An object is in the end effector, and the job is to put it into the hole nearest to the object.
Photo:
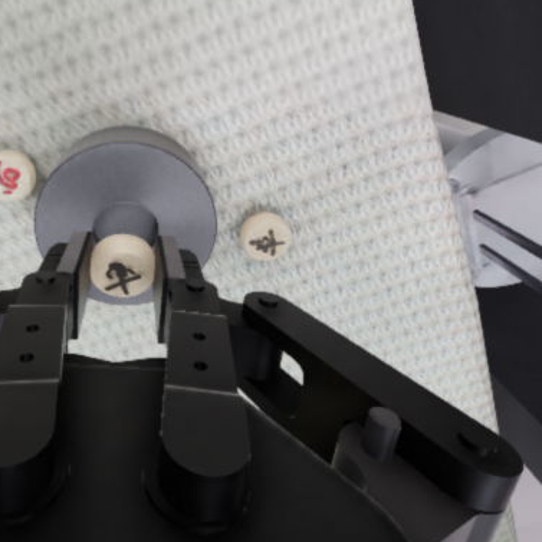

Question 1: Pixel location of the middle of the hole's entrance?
(125, 231)
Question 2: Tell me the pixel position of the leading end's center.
(123, 256)
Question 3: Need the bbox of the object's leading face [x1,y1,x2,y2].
[92, 232, 154, 278]
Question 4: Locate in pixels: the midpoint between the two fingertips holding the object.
(122, 265)
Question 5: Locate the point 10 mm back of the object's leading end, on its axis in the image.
(122, 275)
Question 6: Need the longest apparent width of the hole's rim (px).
66 px
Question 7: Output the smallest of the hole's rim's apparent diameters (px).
59 px
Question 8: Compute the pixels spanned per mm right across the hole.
2.2
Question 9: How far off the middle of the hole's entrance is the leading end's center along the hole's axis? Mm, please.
30.3 mm
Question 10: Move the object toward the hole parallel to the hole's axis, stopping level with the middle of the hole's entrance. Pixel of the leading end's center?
(126, 221)
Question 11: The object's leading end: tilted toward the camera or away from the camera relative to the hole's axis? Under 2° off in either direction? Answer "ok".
toward
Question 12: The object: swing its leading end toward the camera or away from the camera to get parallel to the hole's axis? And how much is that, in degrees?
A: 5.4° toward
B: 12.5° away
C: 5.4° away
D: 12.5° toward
B
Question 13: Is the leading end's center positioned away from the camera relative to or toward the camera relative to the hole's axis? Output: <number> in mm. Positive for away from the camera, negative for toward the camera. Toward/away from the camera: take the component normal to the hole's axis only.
-4.6
